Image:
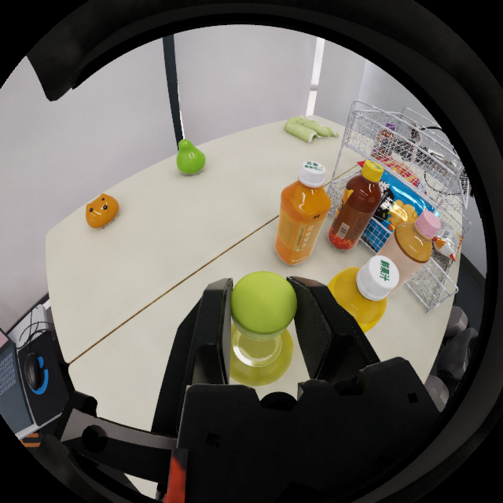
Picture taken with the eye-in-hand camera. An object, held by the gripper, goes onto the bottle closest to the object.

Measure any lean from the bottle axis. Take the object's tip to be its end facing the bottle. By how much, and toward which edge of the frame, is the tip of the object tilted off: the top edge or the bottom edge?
3° toward the top edge
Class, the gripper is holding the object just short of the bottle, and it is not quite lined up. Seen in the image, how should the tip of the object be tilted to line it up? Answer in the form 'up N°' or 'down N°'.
down 3°
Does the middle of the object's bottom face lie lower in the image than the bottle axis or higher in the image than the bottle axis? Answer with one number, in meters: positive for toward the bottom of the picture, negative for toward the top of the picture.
-0.0092
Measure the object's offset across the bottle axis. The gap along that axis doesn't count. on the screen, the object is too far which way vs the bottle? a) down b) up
b
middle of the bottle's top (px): (258,337)
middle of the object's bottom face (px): (261,312)
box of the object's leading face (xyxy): [231, 285, 290, 340]
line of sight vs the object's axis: 17°
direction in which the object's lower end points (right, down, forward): [-0.03, 0.54, 0.84]
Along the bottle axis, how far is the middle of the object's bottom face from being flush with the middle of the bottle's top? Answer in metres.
Unclear when looking along the axis: probably 0.0110 to 0.0240 m. A look from the side would settle it.
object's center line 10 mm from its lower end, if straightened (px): (262,304)
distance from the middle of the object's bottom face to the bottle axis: 0.0092 m
